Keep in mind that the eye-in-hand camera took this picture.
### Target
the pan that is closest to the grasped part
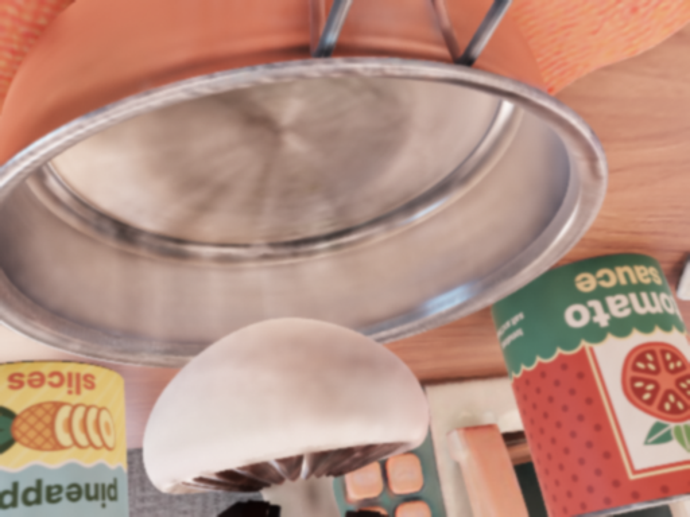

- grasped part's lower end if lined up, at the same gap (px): [302, 303]
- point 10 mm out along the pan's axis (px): [306, 330]
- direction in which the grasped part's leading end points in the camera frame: [-0.18, -0.91, 0.36]
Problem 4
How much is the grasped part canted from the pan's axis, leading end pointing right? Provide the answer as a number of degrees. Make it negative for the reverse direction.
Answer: -0.6
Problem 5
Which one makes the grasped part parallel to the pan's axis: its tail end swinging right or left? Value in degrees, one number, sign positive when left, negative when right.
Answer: +0.6
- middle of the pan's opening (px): [297, 273]
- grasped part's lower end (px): [273, 323]
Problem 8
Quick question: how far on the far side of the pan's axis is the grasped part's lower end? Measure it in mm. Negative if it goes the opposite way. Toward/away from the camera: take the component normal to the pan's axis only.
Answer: +7
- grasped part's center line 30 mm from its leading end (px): [300, 507]
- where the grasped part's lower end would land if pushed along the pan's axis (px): [269, 294]
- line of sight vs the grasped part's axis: 73.1 degrees
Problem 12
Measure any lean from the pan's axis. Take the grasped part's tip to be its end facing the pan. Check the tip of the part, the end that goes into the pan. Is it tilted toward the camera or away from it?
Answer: Toward the camera
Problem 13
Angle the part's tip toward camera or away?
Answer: away
